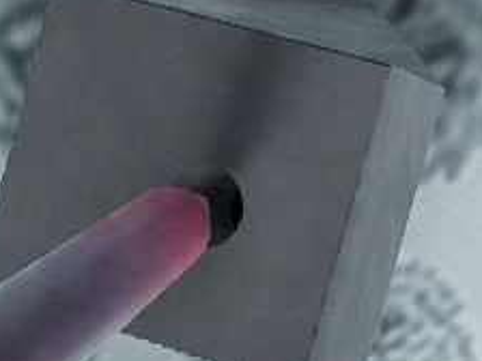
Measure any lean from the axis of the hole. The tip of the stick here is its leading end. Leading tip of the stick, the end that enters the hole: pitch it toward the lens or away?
Toward the lens
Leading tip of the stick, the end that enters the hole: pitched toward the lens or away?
Away
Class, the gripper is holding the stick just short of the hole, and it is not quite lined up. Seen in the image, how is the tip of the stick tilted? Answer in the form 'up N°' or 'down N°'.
up 10°
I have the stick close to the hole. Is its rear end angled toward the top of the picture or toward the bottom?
Bottom
